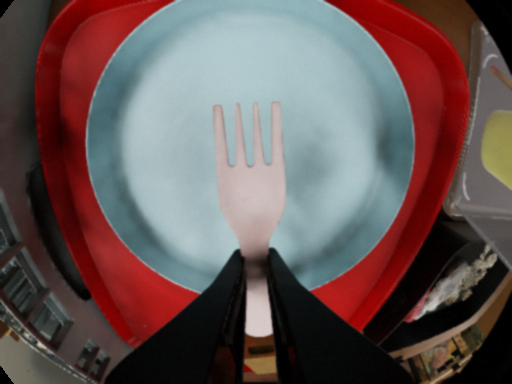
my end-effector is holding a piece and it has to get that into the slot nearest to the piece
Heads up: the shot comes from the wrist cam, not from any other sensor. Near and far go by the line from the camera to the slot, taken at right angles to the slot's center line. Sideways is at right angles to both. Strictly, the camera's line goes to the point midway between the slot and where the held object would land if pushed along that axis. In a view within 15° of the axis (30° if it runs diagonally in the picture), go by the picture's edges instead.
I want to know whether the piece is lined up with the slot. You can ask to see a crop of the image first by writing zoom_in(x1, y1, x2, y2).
zoom_in(200, 260, 320, 380)
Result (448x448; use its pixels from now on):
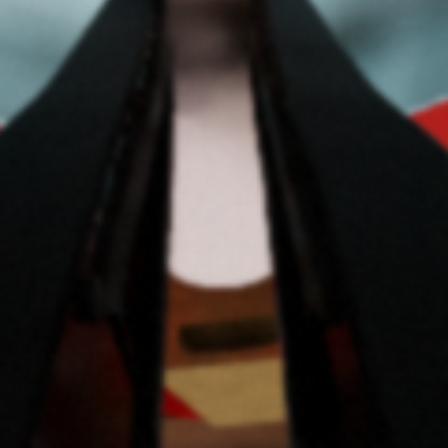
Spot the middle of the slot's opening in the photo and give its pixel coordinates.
(231, 335)
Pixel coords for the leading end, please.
(224, 281)
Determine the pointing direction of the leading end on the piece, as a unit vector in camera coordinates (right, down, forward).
[0.04, 0.87, 0.49]
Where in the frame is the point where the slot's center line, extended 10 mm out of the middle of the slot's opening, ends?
(218, 320)
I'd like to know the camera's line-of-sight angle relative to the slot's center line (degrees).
27
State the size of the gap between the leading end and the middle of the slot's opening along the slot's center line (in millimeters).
23
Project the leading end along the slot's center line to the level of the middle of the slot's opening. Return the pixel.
(253, 320)
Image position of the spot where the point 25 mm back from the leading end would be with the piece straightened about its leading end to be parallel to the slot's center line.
(187, 227)
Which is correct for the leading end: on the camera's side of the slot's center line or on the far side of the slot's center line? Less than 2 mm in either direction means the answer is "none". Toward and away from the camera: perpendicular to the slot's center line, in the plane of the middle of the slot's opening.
none
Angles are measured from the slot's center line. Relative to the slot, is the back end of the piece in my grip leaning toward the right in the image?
Yes
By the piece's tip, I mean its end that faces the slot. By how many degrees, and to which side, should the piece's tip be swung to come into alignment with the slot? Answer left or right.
11 degrees, right
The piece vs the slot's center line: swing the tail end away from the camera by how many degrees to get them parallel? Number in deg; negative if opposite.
11
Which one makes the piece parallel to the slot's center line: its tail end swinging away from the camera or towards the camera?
away
